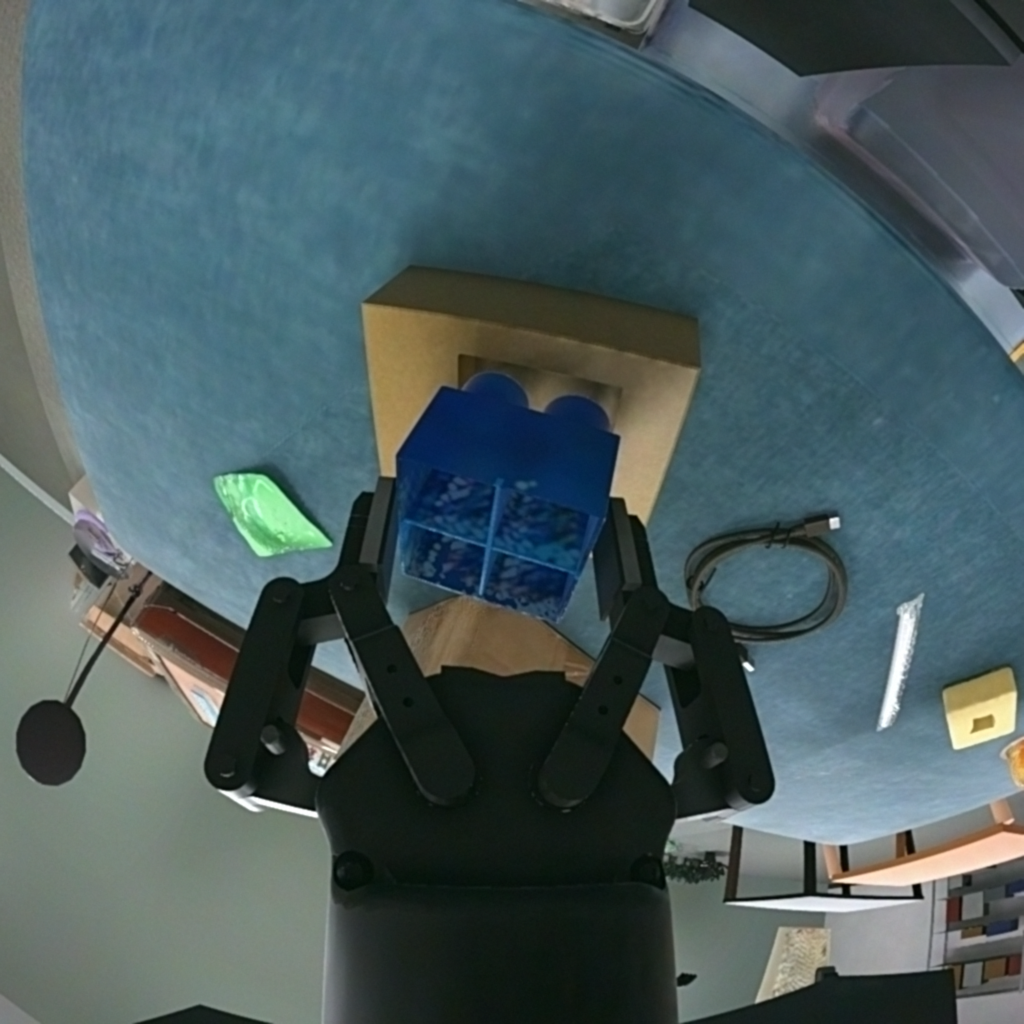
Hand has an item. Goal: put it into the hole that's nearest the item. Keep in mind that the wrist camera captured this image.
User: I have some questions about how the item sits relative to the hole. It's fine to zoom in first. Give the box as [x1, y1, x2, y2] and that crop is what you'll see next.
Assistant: [400, 240, 800, 640]
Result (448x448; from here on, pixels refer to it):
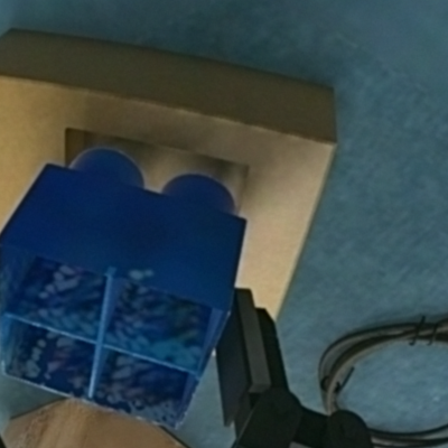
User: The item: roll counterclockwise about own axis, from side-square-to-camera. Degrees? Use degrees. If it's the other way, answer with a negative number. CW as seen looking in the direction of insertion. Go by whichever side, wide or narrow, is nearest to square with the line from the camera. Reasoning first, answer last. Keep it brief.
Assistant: Across its leading end, its midline runs from [71, 202] to [222, 246]
Square to the camera, that would run from [72, 195] to [219, 253]
So it's rolled about 7° counterclockwise
Final answer: 7
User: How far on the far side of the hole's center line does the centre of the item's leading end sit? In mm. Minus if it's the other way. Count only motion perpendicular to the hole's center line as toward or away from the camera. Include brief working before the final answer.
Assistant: Leading end at [146, 223], hole at [147, 219]
Gap along the axis ≈ 10.5 mm
Pushed straight in, it lands at [153, 207]
Its miss has a component of 13.8 px toward the camera
Scale that way ≈ 2.06 px/mm
Offset = 13.8 / 2.06 = 6.7 mm
Final answer: -6.7
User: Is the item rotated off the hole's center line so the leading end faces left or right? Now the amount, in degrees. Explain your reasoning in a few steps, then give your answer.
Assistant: Leading end at [146, 223]
50 mm back along its center line: [106, 325]
If it were straight, that would be at [105, 322]
The difference has a component of 1.6 px right
At about 3.32 px/mm, that's 1.6 / 3.32 = 0.5 mm
Its rear end leans asin(0.5 / 50) = 1° that way, so its leading end points left
Final answer: left, 1 degree
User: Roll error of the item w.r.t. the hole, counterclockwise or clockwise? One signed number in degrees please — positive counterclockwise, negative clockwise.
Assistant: -4
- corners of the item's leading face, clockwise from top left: [77, 137], [244, 183], [204, 298], [66, 257]
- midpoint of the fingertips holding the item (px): [112, 296]
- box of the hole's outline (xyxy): [64, 126, 250, 301]
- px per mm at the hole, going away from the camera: 2.0
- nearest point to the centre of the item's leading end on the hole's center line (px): [140, 236]
